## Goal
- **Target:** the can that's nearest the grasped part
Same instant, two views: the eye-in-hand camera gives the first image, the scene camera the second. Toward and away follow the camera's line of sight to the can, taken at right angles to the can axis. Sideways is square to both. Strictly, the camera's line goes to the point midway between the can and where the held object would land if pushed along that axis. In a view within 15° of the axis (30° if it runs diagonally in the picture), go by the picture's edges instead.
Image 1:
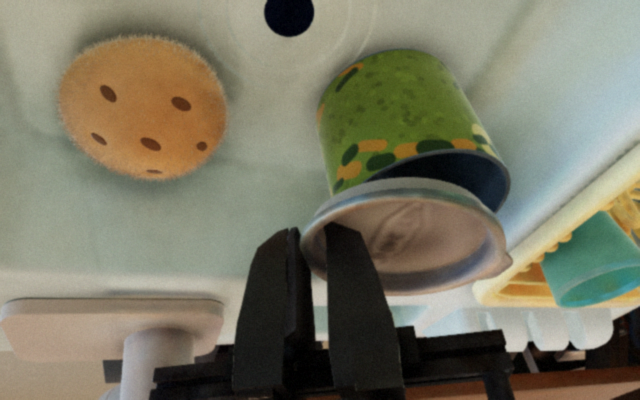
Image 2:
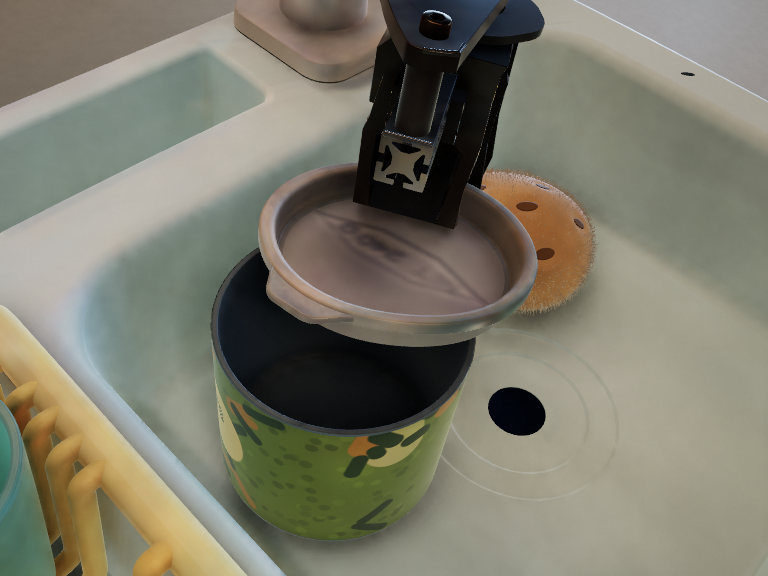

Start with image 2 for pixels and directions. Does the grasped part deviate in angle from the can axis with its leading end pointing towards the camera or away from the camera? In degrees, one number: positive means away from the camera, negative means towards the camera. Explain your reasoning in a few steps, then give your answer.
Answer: If it were straight, the grasped part would be seen about 43° from end-on
It's seen about 54° from end-on
Its tail end leans 54 - 43 = 11° away from the camera, so its leading end points towards the camera
Answer: -11

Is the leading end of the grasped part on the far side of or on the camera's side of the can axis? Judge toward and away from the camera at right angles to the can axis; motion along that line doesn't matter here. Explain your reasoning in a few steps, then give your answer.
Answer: Image 2: leading end at x=393, y=264, can at x=345, y=319
Image 1: leading end at x=399, y=231, can at x=423, y=211
Let g be the gap along the axis, d the offset away from image 2's camera, and s the offset to the right in image 2
s ≈ 9.3 mm
In image 2 it looks 14.2 mm out along the axis: 0.62 g + 0.78 d - 0.03 s = 14.2
In image 1 it looks 3.5 mm out along the axis: 0.84 g - 0.03 d - 0.54 s = 3.5
Solving: g = 10.5 mm, d = 10.2 mm
Answer: far side

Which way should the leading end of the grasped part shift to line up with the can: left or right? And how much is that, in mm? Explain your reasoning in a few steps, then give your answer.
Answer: Leading end at x=393, y=264, can at x=345, y=319
Gap along the axis ≈ 10.4 mm
Pushed straight in, it lands at x=388, y=293
Its miss has a component of 38.3 px right
Scale that way ≈ 4.11 px/mm
Offset = 38.3 / 4.11 = 9.3 mm
Answer: left, 9.3 mm
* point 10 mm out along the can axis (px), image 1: x=431, y=234
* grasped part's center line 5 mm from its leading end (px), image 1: x=400, y=244
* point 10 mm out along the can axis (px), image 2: x=348, y=292
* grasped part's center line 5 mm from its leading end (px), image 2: x=396, y=247
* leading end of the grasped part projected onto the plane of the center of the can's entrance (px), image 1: x=391, y=207
